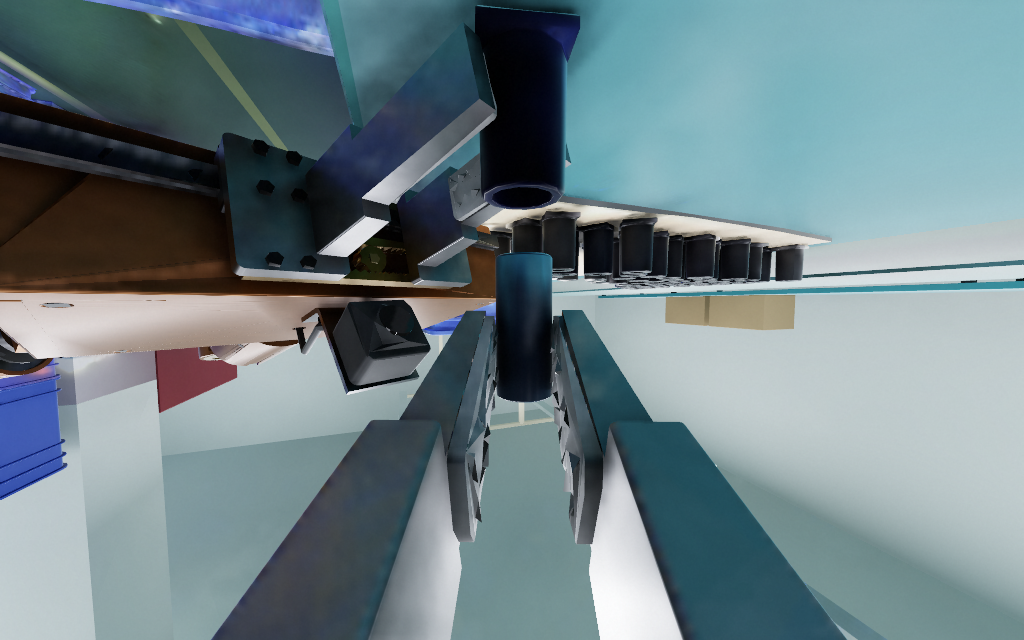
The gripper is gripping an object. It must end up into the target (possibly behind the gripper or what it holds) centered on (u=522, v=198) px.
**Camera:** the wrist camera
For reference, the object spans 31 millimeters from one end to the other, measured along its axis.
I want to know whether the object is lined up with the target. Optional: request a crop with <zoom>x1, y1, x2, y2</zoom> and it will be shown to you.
<zoom>350, 70, 710, 430</zoom>
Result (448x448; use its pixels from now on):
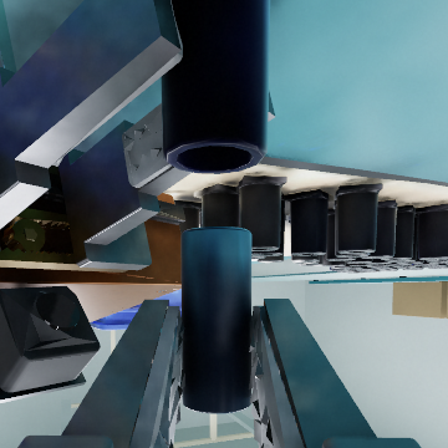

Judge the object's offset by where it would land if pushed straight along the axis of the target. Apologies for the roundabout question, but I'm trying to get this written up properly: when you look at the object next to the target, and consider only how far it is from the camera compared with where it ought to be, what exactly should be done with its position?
Move it farther from the camera

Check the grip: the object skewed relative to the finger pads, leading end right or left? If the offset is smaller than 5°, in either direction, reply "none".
none

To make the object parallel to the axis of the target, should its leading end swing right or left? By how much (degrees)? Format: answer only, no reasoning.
right, 0.1°

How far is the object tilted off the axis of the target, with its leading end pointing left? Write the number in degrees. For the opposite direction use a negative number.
0.1

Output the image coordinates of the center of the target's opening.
[214, 159]

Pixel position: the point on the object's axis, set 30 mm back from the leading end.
[216, 399]

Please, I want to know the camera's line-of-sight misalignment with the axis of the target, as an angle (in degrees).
72.1°

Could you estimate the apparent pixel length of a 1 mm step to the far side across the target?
1.8

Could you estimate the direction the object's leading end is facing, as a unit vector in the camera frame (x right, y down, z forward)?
[0.00, -1.00, -0.04]

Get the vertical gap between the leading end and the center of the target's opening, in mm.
13.7 mm

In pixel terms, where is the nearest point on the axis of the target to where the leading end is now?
[214, 234]

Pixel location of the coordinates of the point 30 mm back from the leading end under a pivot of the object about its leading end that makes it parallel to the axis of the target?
[216, 398]

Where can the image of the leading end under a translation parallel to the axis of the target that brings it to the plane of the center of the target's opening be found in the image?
[216, 153]
